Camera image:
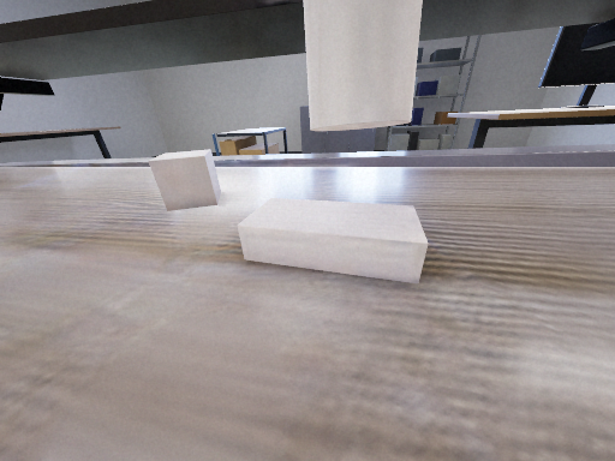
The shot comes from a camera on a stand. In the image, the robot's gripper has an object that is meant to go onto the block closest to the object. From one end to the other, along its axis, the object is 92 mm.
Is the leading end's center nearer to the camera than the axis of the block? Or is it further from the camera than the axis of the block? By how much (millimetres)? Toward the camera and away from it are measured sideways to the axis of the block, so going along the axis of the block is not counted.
Further, 2.1 mm
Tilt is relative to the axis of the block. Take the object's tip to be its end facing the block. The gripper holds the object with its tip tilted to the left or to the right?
The tip is tilted to the right.
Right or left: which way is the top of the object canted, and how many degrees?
Left, 2 degrees
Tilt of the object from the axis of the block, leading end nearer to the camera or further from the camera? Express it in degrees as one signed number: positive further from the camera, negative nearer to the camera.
-6
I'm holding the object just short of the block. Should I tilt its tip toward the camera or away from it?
Away from the camera.
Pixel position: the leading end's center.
[358, 126]
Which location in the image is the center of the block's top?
[330, 214]
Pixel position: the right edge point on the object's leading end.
[409, 122]
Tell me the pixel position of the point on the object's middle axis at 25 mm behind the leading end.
[360, 24]
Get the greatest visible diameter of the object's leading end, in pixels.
101 px
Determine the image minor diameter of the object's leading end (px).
6 px
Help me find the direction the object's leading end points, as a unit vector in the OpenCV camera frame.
[0.06, 0.93, 0.36]
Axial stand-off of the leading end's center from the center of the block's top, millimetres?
28.9 mm
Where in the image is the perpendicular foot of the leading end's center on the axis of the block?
[330, 128]
